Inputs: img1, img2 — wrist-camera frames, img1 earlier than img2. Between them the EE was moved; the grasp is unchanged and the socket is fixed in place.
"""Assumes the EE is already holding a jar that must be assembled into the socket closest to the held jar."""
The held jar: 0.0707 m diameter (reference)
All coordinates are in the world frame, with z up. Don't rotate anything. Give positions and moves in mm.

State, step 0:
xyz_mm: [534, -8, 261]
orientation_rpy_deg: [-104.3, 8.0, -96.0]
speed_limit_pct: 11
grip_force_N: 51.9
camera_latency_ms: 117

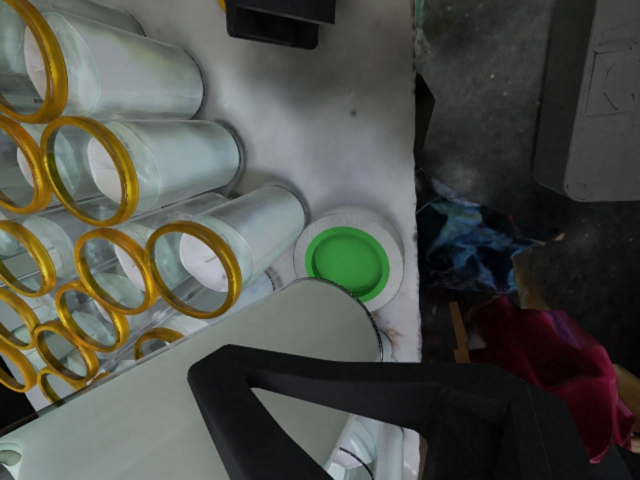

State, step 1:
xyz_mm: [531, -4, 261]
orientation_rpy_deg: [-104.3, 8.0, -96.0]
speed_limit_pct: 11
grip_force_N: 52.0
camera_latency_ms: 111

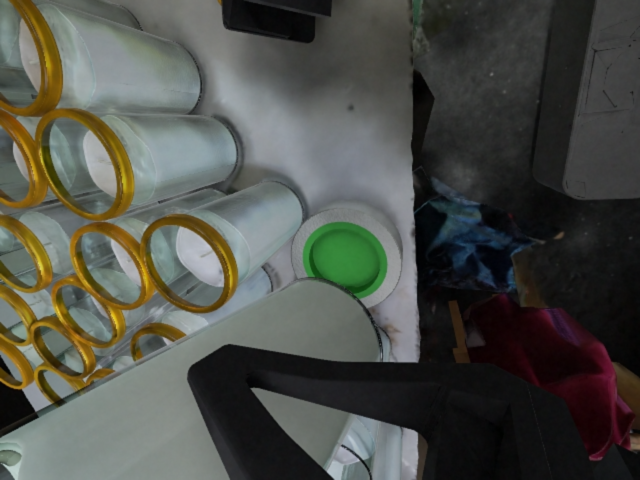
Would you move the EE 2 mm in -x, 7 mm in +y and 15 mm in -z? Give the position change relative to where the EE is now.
[-2, 7, -15]
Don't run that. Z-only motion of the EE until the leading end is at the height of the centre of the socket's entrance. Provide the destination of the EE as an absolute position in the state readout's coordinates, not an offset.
[531, -4, 130]
